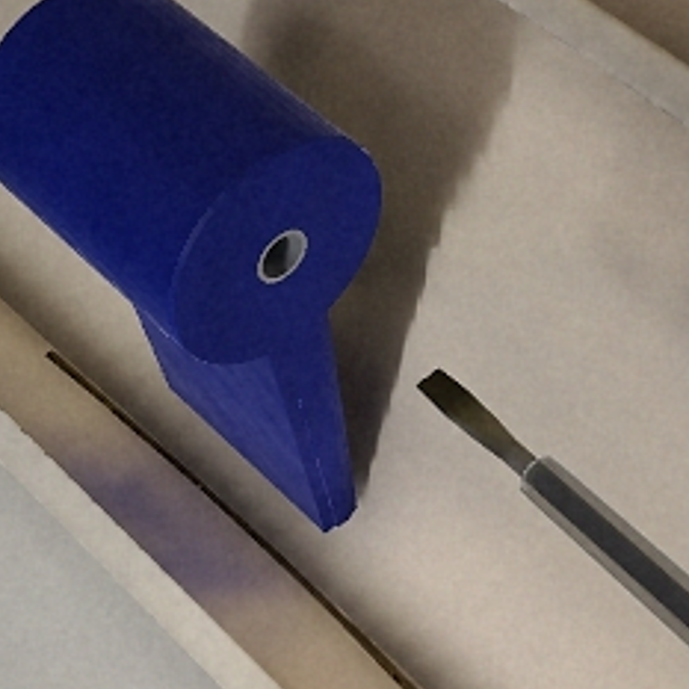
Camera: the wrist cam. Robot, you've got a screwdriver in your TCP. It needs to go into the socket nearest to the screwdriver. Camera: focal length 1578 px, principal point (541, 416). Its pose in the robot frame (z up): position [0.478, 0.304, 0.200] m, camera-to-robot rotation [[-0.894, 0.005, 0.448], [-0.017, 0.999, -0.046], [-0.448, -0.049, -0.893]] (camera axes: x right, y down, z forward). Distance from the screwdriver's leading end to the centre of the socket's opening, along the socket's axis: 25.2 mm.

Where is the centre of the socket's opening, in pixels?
(282, 256)
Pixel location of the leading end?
(427, 377)
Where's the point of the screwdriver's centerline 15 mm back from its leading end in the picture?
(539, 477)
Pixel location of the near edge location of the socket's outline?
(271, 246)
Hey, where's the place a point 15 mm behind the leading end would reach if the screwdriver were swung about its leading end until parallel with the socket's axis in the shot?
(543, 475)
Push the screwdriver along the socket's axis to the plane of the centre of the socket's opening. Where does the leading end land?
(252, 229)
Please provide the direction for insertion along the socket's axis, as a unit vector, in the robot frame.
[0.81, -0.59, 0.00]
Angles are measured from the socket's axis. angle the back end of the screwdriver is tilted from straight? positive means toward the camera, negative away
+2°
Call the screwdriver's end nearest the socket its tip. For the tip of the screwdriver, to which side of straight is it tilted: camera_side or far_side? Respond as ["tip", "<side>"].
["tip", "far_side"]
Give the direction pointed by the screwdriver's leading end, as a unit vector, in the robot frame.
[0.80, -0.60, -0.04]
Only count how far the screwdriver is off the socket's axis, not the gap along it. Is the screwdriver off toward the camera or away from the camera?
toward the camera
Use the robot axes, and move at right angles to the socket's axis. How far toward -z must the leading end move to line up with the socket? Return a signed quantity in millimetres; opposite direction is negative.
6.7
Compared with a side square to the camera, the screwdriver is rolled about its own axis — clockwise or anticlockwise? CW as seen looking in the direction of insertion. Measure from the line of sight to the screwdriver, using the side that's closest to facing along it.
clockwise
